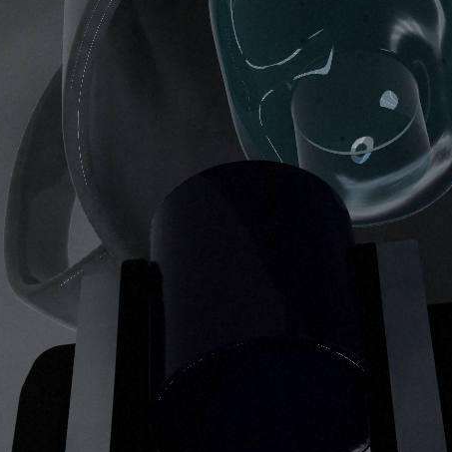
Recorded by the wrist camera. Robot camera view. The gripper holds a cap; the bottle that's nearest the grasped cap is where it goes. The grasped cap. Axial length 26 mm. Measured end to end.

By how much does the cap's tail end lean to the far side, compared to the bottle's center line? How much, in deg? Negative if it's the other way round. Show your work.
If it were straight, the cap would be seen about 45° from end-on
It's seen about 42° from end-on
Its tail end leans 45 - 42 = 3° to the near side, so its leading end points to the far side
Final answer: -3

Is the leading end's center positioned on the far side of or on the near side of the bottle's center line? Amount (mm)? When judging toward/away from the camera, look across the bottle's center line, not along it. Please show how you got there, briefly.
Leading end at [251, 238], bottle at [354, 103]
Gap along the axis ≈ 17.6 mm
Pushed straight on, it lands at [240, 133]
Its miss has a component of 13.9 px to the far side
Scale that way ≈ 6.52 px/mm
Offset = 13.9 / 6.52 = 2.1 mm
Final answer: far side, 2.1 mm
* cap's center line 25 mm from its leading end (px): [269, 412]
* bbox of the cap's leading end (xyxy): [148, 158, 351, 309]
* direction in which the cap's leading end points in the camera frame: [-0.13, -0.72, 0.68]
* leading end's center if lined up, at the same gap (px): [374, 206]
